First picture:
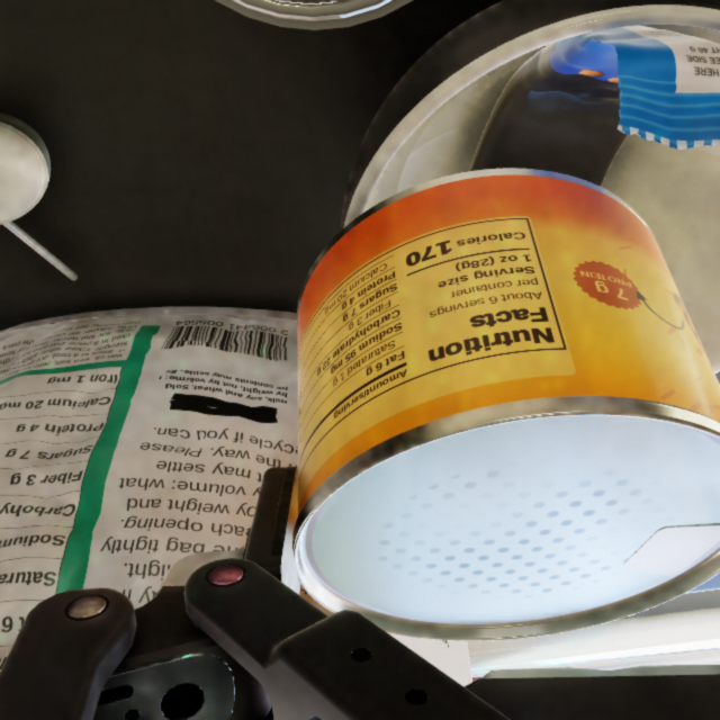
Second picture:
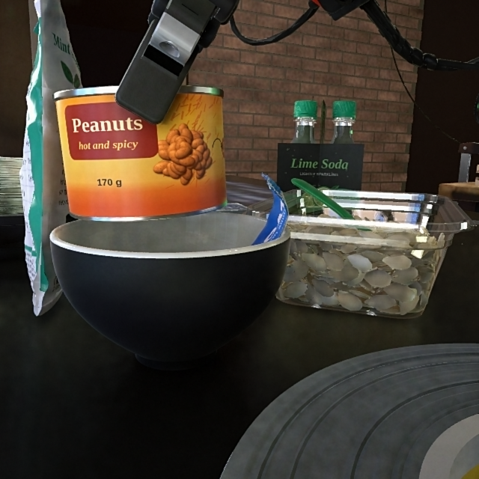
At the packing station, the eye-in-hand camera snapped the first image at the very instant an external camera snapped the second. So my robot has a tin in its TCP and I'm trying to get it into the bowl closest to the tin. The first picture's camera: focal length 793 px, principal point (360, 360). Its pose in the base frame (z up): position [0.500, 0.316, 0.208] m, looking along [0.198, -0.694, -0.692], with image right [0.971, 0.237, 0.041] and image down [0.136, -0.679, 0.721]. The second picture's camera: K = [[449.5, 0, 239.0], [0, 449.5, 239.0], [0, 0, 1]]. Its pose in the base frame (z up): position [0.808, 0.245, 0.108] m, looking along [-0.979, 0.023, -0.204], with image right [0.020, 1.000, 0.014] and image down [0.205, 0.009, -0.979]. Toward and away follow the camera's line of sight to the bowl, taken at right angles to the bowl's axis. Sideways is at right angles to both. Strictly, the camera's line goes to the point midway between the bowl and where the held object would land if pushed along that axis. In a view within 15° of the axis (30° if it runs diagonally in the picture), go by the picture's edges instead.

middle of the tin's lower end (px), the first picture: (478, 317)
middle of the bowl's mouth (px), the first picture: (592, 263)
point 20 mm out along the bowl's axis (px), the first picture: (615, 323)
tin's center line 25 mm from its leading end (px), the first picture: (495, 403)
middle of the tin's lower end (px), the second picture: (150, 207)
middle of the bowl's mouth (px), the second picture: (174, 226)
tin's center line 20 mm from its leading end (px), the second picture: (147, 170)
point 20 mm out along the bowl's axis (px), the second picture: (174, 187)
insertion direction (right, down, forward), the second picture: [-0.01, 0.98, 0.20]
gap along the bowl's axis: 7 mm
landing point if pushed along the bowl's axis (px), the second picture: (151, 219)
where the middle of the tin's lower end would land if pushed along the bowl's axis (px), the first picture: (474, 298)
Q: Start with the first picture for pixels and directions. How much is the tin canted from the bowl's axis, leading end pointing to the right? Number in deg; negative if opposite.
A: 1
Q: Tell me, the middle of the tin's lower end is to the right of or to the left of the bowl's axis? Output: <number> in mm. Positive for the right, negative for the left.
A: -28
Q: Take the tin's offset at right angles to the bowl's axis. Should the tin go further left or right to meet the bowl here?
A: right
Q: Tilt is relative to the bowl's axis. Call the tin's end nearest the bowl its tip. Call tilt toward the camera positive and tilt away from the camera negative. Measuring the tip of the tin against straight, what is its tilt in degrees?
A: +3°
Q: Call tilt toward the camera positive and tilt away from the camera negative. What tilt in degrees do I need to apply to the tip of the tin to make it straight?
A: -3°
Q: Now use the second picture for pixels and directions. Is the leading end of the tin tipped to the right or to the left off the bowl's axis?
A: right
